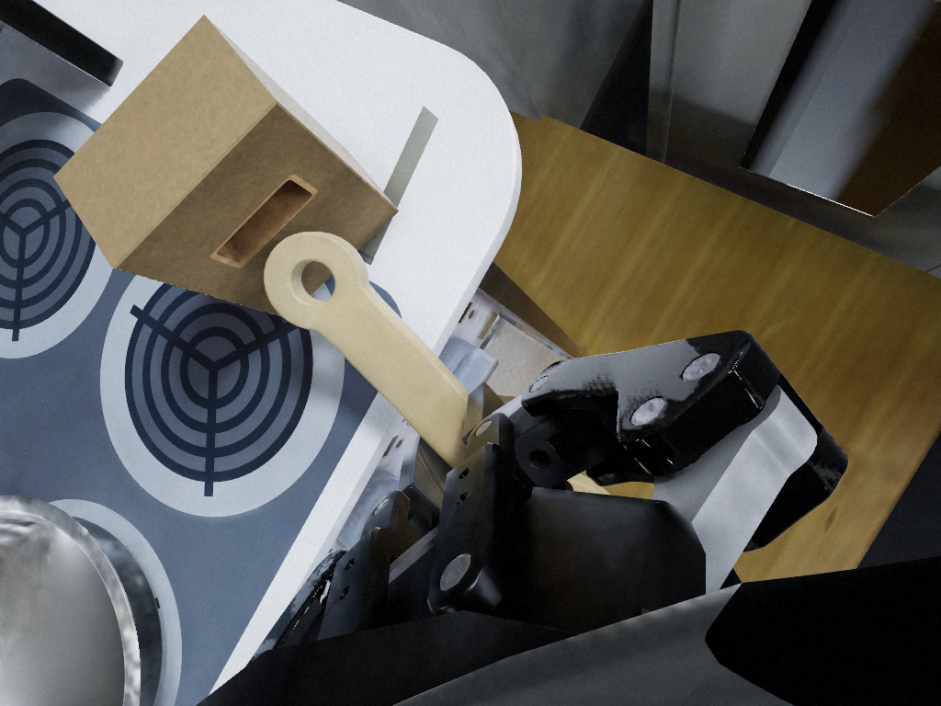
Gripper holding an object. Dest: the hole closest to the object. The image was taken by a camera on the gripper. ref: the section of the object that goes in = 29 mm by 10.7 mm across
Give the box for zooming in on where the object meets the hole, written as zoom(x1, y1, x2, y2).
zoom(210, 40, 570, 400)
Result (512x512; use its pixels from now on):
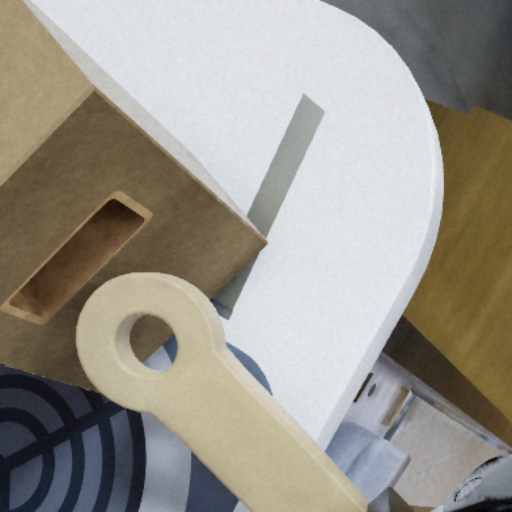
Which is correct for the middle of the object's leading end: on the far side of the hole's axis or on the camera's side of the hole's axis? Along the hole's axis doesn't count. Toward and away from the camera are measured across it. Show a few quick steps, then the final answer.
Leading end at [101, 290], hole at [78, 260]
Gap along the axis ≈ 8.1 mm
Pushed straight in, it lands at [81, 264]
Its miss has a component of 4.5 px away from the camera
Scale that way ≈ 3.0 px/mm
Offset = 4.5 / 3.0 = 1.5 mm
So: Far side
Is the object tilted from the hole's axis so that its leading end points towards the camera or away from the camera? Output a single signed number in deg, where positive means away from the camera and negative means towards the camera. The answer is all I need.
-21
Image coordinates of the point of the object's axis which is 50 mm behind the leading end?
[267, 463]
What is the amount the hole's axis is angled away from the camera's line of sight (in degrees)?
54°
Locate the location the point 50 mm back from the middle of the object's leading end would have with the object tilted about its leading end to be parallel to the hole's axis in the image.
[238, 470]
